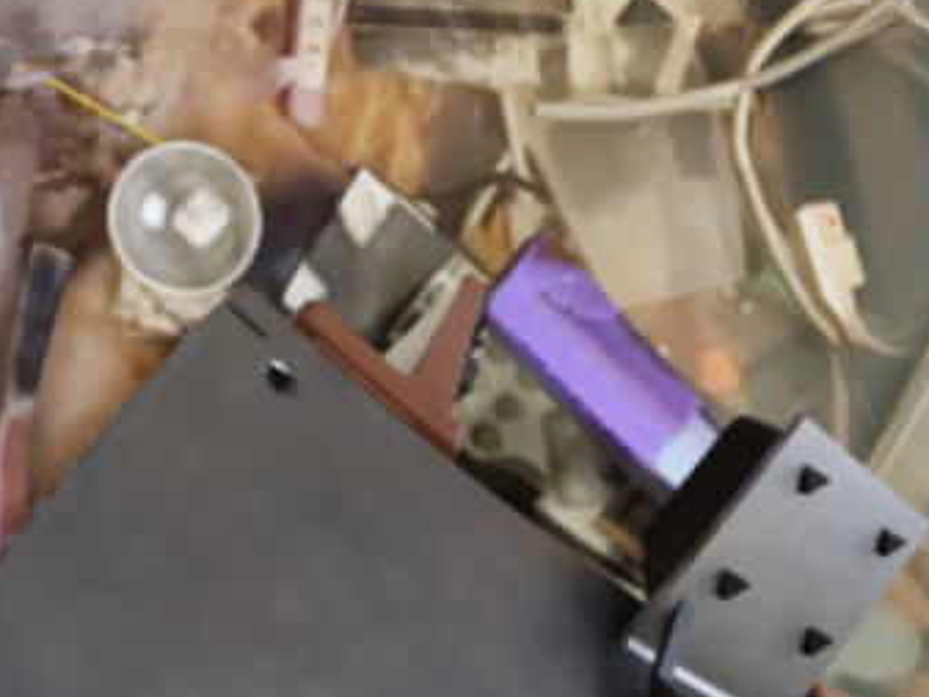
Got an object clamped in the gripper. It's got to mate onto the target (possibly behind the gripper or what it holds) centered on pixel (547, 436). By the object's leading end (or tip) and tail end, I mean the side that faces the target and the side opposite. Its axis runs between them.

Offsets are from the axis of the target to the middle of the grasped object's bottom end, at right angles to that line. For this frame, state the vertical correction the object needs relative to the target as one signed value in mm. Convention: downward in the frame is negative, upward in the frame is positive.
-10.4 mm
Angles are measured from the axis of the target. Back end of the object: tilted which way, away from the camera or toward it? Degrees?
Away from the camera, 6°
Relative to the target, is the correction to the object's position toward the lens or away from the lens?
Toward the lens
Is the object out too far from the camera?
Yes
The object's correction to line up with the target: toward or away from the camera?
Toward
